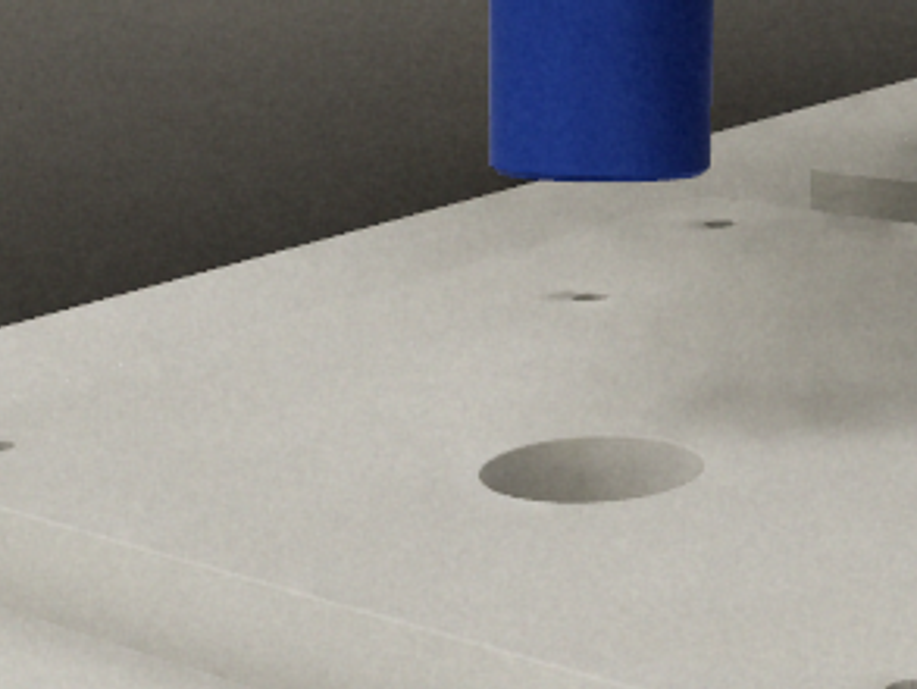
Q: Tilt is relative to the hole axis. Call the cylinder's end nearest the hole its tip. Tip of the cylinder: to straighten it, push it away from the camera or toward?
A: Away

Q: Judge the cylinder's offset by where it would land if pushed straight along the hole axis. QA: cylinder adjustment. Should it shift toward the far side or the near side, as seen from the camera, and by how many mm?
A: Near side, 1 mm

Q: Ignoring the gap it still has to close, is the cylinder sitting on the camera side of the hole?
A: No

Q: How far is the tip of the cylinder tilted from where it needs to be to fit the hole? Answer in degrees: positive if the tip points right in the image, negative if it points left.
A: -3.3°

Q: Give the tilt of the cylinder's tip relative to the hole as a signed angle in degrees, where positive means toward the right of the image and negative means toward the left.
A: -3.3°

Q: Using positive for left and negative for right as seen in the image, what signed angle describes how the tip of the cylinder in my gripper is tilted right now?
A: 3.3°

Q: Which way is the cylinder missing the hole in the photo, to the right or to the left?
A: It's missing it to the right.

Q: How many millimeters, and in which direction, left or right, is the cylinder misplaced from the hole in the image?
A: 2 mm, right

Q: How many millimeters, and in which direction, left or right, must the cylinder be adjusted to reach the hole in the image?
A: 2 mm, left
